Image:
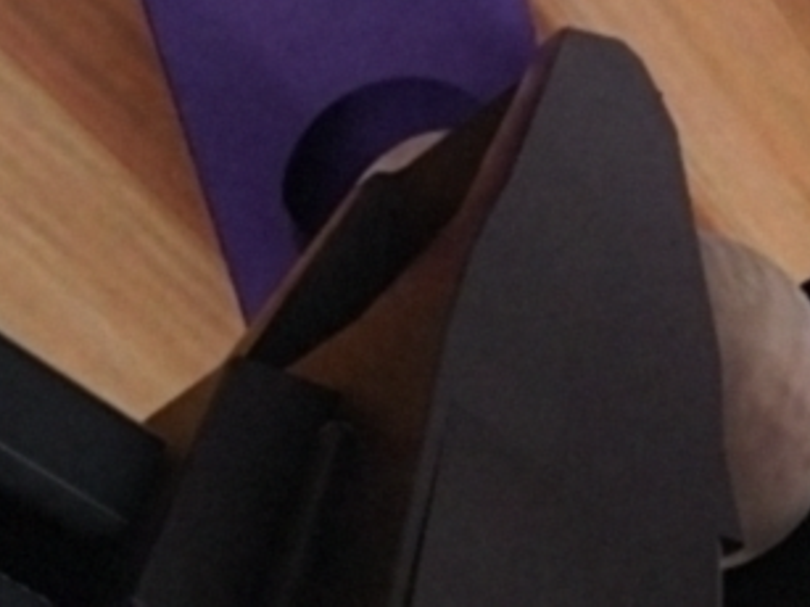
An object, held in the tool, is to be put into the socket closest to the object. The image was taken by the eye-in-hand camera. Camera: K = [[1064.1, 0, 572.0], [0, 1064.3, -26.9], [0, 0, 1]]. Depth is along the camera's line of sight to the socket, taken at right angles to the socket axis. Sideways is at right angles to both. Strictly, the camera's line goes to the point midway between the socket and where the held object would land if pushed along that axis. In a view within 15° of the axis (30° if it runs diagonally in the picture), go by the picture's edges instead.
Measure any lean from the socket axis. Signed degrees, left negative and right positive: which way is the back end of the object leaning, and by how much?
+10°
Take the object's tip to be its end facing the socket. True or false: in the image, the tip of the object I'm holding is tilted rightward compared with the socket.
False
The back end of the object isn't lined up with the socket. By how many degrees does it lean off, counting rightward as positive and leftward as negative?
+10°
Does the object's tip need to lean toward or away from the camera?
It needs to lean toward the camera.
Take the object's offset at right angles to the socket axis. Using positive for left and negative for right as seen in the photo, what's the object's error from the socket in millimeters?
-1.9 mm
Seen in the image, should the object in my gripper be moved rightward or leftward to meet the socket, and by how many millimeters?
Leftward, 1.9 mm
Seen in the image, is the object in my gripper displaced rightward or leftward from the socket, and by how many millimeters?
Rightward, 1.9 mm
